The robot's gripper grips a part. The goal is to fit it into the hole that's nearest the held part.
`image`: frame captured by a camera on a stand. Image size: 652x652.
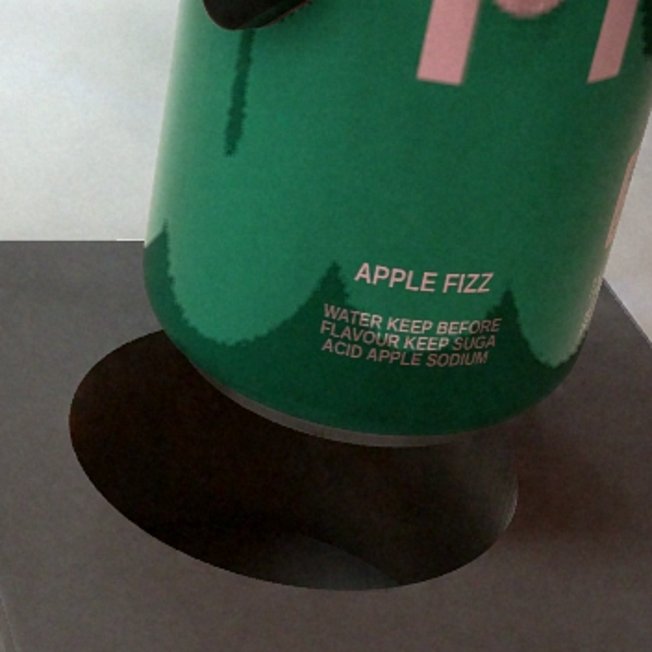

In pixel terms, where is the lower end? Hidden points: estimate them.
(353, 339)
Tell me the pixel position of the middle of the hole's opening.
(294, 444)
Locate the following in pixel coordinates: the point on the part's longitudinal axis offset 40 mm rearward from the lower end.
(411, 65)
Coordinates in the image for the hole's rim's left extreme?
(74, 394)
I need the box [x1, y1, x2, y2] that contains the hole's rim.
[69, 320, 516, 590]
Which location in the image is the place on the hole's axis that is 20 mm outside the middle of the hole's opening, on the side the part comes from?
(324, 313)
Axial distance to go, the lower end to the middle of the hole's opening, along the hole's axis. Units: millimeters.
9.4 mm
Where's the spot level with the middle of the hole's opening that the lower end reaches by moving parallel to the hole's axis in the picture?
(339, 398)
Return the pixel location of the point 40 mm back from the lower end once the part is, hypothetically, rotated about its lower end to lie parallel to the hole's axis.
(417, 61)
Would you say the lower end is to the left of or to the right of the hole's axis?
right
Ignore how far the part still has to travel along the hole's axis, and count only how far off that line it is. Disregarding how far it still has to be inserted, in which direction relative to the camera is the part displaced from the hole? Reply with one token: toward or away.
away
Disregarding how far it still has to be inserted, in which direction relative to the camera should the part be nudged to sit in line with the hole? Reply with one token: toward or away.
toward
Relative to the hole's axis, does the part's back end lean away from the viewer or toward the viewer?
toward
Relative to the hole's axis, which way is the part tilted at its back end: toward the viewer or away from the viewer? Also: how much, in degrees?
toward, 2°
